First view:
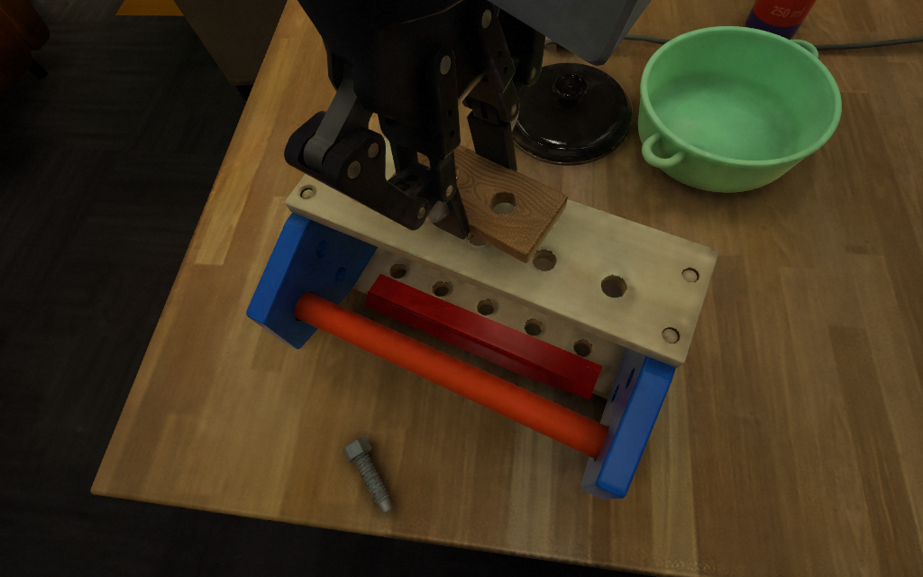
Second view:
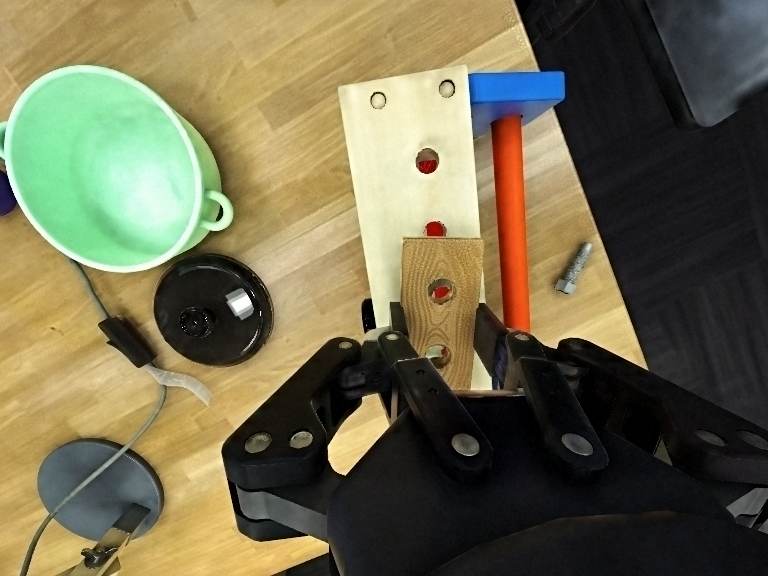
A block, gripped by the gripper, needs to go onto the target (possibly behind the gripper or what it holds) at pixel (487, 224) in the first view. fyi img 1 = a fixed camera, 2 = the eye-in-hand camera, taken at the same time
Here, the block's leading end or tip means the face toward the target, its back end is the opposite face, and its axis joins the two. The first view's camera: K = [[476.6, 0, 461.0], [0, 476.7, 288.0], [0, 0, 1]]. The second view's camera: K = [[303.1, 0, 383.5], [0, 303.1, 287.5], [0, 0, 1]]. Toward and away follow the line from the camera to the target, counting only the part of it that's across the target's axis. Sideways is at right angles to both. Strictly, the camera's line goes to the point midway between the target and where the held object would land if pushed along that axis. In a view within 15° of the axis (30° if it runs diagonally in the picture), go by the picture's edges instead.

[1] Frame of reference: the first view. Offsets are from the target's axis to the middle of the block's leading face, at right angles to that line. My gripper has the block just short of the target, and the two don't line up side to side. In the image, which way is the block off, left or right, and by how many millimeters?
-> Left, 4.9 mm
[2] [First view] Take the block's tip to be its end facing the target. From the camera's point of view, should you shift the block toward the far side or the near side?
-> The near side
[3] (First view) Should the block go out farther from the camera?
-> No
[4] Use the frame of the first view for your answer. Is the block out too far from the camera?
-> Yes
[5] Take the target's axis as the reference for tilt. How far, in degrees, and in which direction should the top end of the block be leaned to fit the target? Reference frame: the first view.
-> 3° to the right
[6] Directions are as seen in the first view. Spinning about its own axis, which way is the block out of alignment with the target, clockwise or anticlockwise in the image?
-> It's out clockwise.
